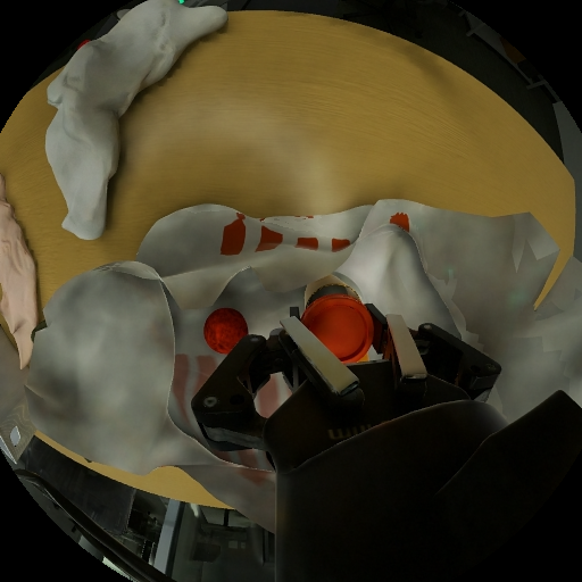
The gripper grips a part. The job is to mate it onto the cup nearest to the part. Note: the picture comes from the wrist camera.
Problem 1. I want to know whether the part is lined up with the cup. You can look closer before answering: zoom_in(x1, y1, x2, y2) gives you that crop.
zoom_in(270, 240, 400, 370)
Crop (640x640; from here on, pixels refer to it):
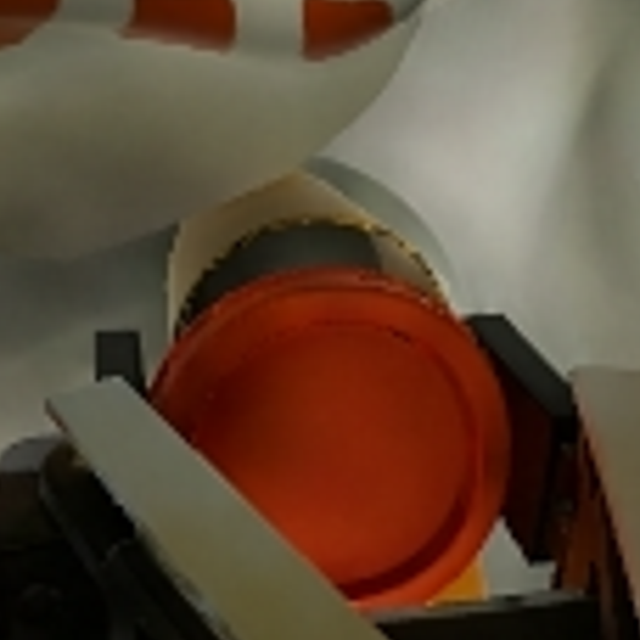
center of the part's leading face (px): (325, 451)
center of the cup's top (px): (316, 356)
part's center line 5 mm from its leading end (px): (334, 463)
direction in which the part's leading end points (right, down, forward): [-0.04, -0.14, 0.99]
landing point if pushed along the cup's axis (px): (288, 391)
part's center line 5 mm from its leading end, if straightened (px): (335, 467)
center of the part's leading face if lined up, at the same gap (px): (357, 412)
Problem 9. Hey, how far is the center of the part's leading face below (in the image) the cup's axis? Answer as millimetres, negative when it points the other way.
+5.7
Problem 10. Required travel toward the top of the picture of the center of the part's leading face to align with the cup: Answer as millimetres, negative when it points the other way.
+5.7
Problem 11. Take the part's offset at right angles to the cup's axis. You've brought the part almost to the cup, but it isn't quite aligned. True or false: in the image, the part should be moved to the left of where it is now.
False
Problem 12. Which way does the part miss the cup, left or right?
left
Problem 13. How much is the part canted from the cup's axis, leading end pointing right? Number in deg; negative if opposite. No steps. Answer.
+2
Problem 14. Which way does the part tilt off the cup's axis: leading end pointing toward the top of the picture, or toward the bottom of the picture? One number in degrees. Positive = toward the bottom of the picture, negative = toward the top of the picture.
+7
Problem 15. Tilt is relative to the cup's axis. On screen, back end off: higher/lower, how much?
Higher, 7°
